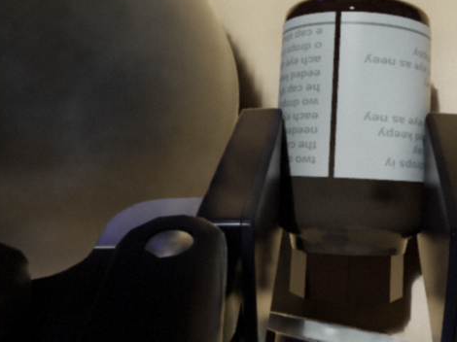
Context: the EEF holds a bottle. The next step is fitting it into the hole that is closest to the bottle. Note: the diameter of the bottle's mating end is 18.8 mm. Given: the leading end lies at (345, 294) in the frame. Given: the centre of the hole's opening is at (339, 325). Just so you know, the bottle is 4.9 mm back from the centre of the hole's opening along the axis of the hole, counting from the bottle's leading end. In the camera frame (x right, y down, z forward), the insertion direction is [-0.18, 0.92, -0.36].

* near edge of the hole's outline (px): (339, 326)
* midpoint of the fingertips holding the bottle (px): (351, 161)
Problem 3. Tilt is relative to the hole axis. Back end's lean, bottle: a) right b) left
b
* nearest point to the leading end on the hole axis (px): (344, 294)
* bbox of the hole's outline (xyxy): [283, 314, 395, 337]
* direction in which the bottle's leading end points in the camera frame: [-0.05, 0.98, -0.19]
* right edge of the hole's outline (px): (395, 337)
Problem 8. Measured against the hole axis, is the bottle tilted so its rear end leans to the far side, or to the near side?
near side
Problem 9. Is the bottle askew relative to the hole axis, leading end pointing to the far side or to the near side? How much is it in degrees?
far side, 10°
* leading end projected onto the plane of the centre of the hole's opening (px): (340, 326)
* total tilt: 13°
